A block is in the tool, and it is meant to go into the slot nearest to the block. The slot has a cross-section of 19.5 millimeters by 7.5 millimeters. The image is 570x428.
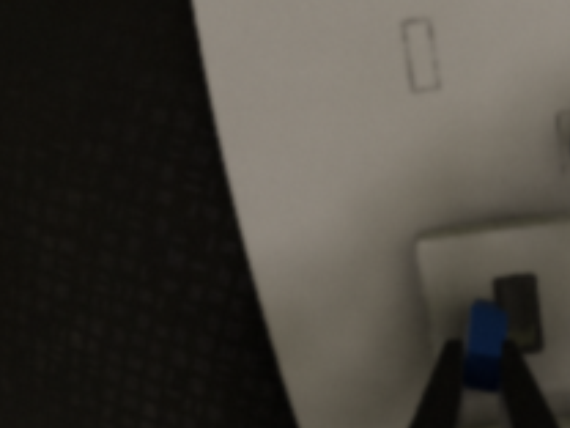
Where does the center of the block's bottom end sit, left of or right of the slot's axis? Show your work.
Leading end at (480, 330), slot at (518, 316)
Gap along the axis ≈ 1.6 mm
Pushed straight in, it lands at (479, 328)
Its miss has a component of 39.9 px left
Scale that way ≈ 3.59 px/mm
Offset = 39.9 / 3.59 = 11.1 mm
Answer: left

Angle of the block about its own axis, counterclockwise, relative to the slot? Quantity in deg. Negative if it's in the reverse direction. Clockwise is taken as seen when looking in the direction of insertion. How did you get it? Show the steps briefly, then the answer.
Across its leading end, its midline runs from (468, 328) to (491, 332)
Matched to the slot, that would run from (468, 332) to (491, 329)
So it's rolled about 19° clockwise
Answer: -19

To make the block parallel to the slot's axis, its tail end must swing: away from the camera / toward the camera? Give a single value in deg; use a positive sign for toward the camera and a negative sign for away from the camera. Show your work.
If it were straight, the block would be seen about 24° from end-on
It's seen about 23° from end-on
Its tail end leans 24 - 23 = 1° toward the camera, so its leading end points away from the camera
Answer: -1

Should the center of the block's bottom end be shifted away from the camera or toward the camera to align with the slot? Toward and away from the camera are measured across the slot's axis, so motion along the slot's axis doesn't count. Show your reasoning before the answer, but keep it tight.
Leading end at (480, 330), slot at (518, 316)
Gap along the axis ≈ 1.6 mm
Pushed straight in, it lands at (479, 328)
Its miss has a component of 7.8 px away from the camera
Scale that way ≈ 3.29 px/mm
Offset = 7.8 / 3.29 = 2.4 mm
Answer: toward

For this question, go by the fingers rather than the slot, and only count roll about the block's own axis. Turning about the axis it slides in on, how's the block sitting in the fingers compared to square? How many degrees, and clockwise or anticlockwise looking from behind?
12 degrees clockwise

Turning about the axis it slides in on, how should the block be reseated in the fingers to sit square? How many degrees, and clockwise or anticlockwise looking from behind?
12 degrees anticlockwise

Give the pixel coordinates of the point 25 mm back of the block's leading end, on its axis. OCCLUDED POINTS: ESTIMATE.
(482, 370)

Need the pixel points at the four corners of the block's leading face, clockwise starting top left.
(475, 297), (498, 302), (484, 362), (462, 358)

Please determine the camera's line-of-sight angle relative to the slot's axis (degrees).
23 degrees

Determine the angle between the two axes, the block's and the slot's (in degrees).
2 degrees
